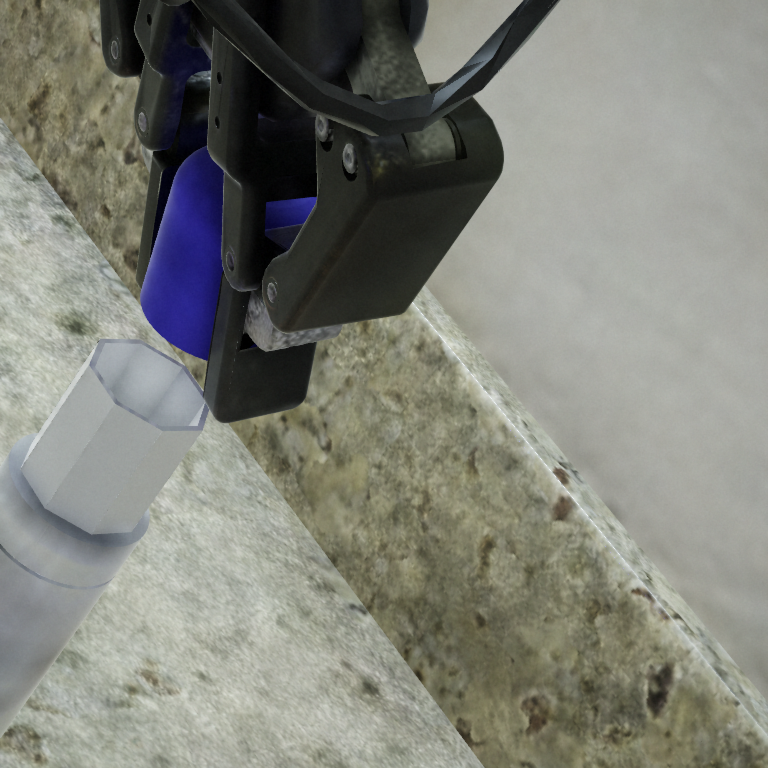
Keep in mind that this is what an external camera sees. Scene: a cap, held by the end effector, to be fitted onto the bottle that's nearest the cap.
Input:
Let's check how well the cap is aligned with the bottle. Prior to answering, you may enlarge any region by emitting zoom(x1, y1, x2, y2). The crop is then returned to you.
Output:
zoom(30, 120, 400, 490)
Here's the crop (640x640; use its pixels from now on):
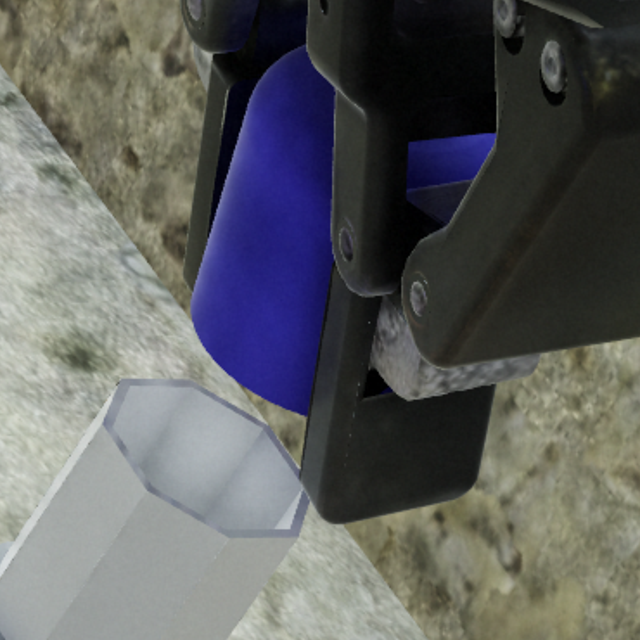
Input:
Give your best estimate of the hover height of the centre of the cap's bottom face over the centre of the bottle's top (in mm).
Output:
21.4 mm
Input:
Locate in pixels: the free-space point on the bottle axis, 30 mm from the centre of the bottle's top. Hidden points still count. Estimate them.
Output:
(326, 281)
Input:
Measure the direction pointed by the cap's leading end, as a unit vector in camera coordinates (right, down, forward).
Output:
[-0.28, 0.76, 0.59]
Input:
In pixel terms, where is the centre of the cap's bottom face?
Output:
(332, 333)
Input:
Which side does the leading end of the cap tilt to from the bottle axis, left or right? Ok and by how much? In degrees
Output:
right, 13.5°
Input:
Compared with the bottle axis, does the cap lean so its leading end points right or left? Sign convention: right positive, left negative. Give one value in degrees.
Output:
13.5
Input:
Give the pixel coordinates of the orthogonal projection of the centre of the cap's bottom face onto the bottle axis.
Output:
(292, 333)
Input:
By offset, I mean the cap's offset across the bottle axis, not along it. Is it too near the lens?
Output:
No
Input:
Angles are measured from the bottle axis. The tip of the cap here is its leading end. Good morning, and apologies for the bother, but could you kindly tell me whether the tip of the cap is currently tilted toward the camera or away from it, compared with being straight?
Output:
Away
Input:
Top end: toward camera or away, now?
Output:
toward
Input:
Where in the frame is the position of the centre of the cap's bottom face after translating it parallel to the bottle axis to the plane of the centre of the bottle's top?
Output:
(250, 455)
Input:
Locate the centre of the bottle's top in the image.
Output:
(210, 457)
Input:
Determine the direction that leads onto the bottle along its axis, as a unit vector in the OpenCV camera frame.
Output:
[-0.52, 0.71, 0.47]
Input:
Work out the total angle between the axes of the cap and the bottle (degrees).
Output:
15.8°
